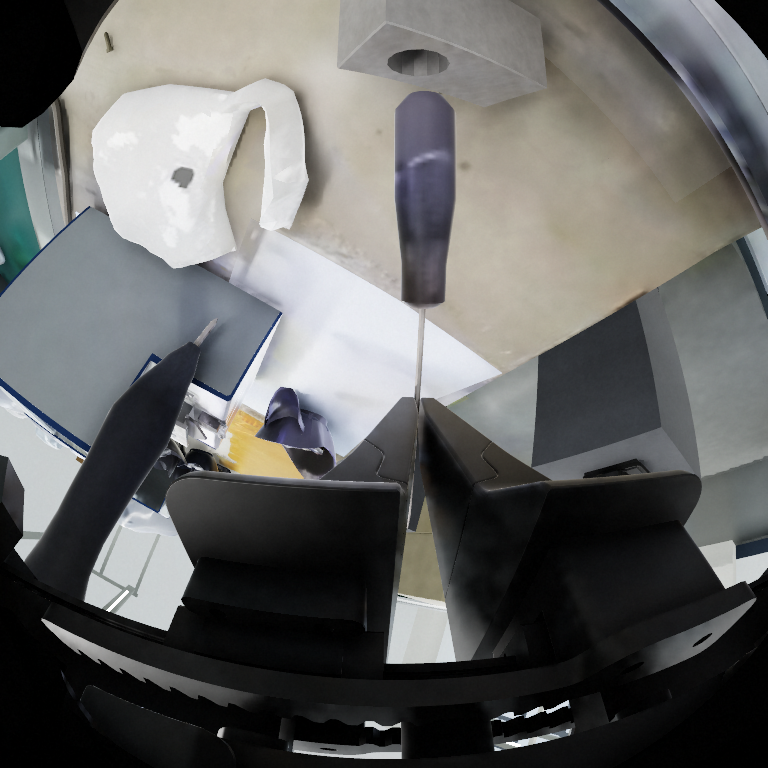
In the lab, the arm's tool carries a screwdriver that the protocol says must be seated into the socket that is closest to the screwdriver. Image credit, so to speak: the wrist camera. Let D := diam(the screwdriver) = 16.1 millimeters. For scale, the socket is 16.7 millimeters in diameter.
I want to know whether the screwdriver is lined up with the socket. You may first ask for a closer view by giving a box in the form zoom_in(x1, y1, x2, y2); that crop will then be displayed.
zoom_in(240, 0, 610, 370)
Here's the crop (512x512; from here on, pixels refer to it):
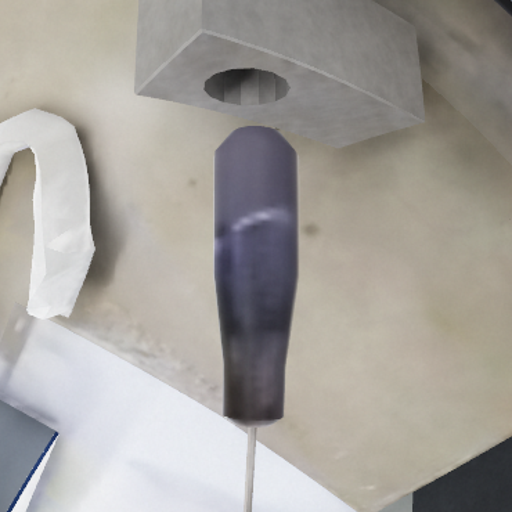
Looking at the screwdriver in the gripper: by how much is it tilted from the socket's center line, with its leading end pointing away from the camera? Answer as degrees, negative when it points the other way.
-2
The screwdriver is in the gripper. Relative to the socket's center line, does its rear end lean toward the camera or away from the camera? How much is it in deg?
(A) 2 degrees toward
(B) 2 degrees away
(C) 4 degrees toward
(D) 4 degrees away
B
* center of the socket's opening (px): (246, 87)
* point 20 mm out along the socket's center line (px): (247, 175)
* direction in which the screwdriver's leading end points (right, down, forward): [0.01, -0.93, -0.37]
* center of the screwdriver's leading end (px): (256, 134)
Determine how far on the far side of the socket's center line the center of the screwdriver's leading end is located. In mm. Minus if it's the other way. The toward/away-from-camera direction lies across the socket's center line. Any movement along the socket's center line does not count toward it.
-0.2
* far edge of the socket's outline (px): (247, 105)
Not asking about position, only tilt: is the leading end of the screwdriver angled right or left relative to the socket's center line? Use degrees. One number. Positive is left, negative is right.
0
